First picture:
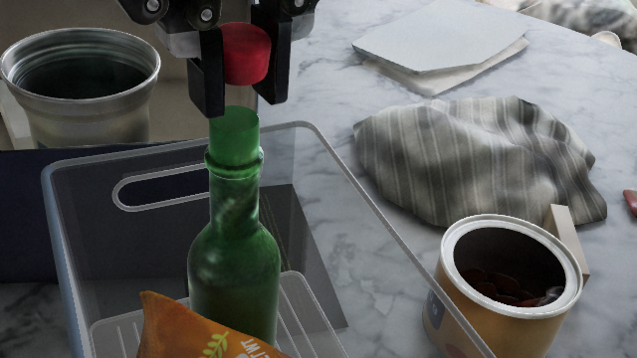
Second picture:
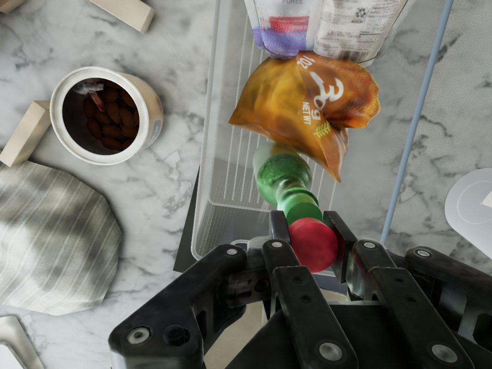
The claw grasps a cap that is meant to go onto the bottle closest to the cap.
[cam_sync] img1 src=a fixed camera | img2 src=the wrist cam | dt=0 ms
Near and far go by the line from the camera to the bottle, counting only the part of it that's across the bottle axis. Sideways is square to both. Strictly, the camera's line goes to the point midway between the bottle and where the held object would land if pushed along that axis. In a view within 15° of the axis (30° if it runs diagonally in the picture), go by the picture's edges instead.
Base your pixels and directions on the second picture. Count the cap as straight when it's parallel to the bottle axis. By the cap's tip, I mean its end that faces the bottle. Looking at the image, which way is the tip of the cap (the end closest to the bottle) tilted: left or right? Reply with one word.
left

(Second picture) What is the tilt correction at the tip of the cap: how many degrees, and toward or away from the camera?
8° toward the camera

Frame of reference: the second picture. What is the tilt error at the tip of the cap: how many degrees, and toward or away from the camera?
8° away from the camera

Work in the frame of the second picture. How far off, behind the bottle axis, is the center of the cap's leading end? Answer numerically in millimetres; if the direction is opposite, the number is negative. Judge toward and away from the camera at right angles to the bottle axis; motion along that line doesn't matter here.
0.7

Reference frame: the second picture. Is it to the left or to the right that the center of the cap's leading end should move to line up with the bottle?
Right
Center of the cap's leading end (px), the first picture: (238, 67)
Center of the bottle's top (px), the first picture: (234, 118)
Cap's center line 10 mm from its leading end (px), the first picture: (239, 46)
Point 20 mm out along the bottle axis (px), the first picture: (234, 75)
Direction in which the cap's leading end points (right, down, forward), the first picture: [-0.16, 0.67, 0.72]
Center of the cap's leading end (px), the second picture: (307, 240)
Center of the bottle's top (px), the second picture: (304, 219)
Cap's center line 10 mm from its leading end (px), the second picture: (311, 246)
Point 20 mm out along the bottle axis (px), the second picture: (312, 234)
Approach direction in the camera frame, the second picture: [-0.01, -0.27, 0.96]
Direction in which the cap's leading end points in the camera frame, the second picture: [-0.03, -0.10, 0.99]
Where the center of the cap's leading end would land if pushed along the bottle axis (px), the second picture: (299, 223)
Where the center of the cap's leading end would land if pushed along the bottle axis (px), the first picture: (237, 114)

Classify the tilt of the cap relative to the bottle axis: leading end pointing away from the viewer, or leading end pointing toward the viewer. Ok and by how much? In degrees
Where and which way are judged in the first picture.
Away, 9°

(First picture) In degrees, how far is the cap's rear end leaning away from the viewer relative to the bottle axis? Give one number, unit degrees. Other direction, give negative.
-9
